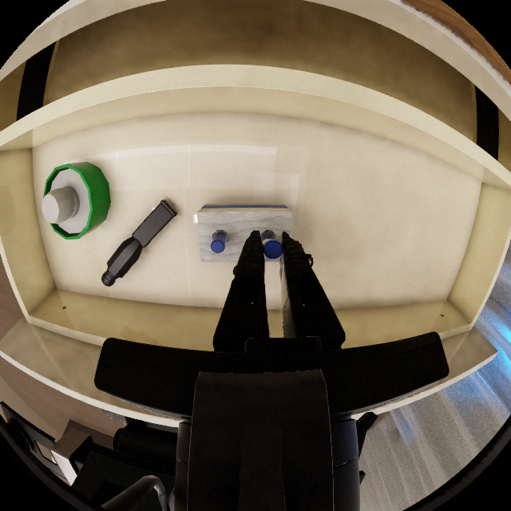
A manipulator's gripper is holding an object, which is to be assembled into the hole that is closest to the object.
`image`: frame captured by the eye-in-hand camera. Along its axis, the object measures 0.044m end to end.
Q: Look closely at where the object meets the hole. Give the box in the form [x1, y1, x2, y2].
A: [220, 200, 320, 300]
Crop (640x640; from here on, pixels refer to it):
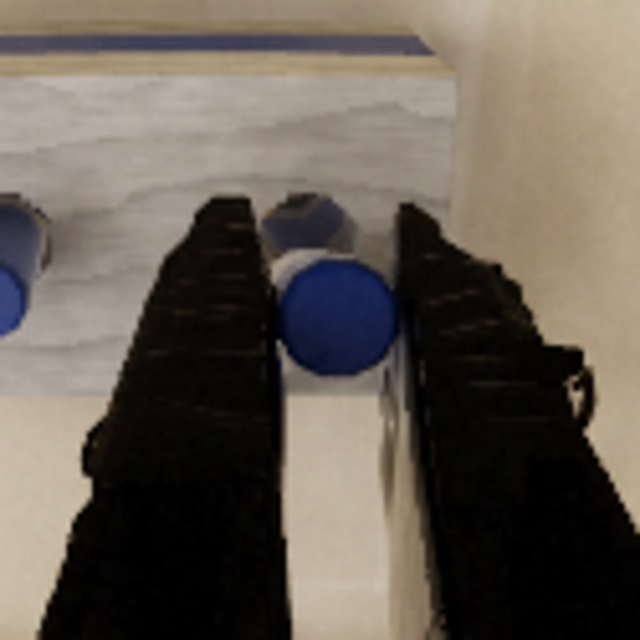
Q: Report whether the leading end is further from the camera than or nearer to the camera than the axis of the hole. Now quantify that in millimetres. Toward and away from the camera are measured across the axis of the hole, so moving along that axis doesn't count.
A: Further, 3 mm
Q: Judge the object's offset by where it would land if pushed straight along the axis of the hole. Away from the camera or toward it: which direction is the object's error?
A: Away from the camera.
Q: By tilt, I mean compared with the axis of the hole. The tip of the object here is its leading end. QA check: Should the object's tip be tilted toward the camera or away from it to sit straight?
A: The tip should be tilted 18.8° toward the camera.
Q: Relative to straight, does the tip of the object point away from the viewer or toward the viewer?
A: away
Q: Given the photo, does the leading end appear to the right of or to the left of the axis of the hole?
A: Left
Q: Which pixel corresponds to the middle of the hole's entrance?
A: (307, 241)
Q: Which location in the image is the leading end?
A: (305, 292)
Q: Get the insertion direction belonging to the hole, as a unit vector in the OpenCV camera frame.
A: [-0.04, -0.40, 0.91]
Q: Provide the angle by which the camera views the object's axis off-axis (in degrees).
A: 3.8 deg
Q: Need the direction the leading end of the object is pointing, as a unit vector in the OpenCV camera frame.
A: [0.00, -0.09, 1.00]
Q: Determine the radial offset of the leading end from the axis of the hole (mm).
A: 3 mm
